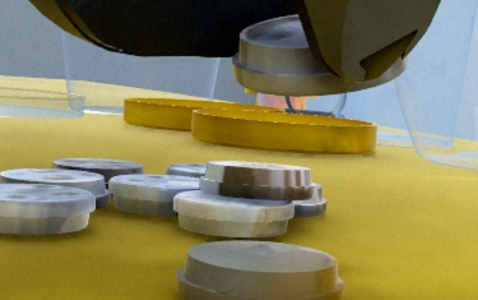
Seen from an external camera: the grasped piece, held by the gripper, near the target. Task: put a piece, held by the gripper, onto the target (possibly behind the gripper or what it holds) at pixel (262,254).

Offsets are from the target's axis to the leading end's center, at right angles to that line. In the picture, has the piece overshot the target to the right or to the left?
It has overshot to the right.
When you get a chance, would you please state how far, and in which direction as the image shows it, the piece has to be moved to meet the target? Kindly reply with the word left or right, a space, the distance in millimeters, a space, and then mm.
left 7 mm
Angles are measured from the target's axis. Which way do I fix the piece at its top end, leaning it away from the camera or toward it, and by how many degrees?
Away from the camera, 15°
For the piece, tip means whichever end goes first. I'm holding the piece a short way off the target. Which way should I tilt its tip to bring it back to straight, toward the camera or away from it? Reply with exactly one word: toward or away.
toward
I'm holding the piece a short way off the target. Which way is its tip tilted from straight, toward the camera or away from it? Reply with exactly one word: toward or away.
away
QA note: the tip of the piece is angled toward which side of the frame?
Right
